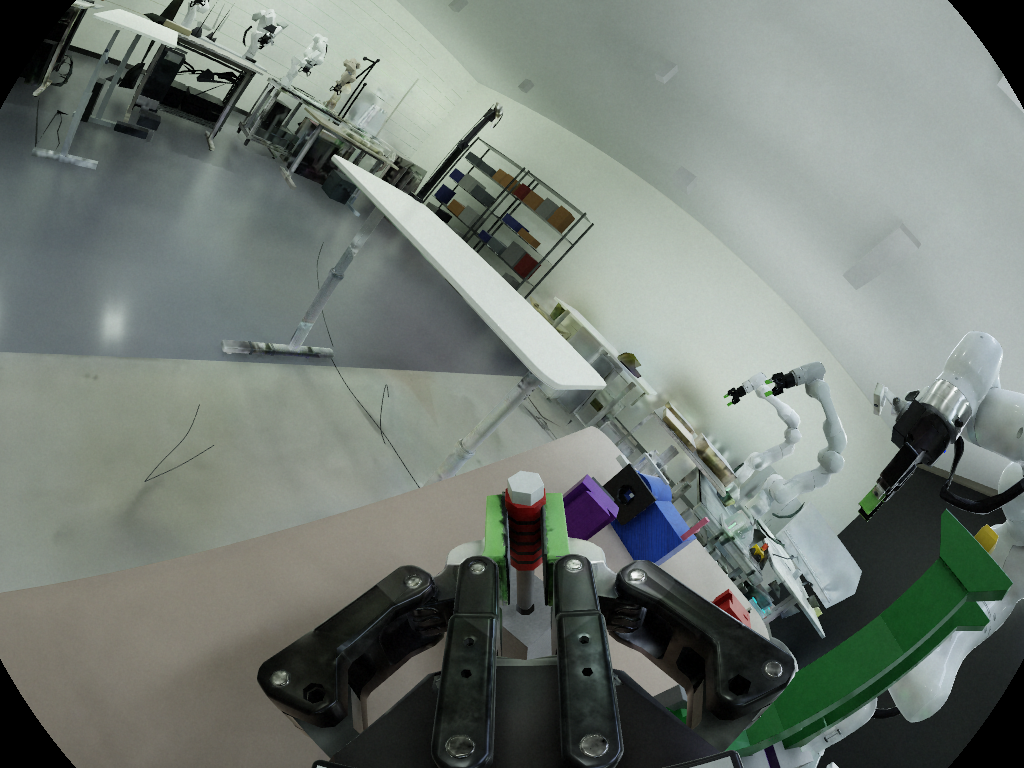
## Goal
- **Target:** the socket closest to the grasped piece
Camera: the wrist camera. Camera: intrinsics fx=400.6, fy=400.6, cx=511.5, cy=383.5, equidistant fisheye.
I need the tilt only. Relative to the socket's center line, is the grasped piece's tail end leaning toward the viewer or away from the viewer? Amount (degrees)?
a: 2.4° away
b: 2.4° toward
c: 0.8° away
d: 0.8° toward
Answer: a
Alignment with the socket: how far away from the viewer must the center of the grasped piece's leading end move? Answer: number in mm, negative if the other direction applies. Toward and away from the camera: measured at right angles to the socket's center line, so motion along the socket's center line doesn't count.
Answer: 2.3
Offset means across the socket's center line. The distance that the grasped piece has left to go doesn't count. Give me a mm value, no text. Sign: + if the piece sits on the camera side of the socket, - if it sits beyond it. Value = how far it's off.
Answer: 2.3
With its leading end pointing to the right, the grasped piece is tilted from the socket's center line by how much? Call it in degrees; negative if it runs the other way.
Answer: 1.3
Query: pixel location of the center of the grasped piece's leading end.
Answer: (525, 606)
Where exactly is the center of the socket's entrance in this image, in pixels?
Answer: (525, 607)
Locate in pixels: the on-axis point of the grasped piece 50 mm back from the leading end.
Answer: (525, 544)
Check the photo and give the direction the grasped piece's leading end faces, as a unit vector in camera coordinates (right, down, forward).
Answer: [0.02, 0.89, 0.45]
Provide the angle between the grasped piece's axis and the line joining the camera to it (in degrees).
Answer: 31.7°
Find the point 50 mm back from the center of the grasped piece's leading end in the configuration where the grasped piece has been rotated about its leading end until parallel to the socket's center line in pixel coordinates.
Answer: (528, 548)
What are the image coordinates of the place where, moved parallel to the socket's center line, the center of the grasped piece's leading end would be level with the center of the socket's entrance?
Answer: (524, 611)
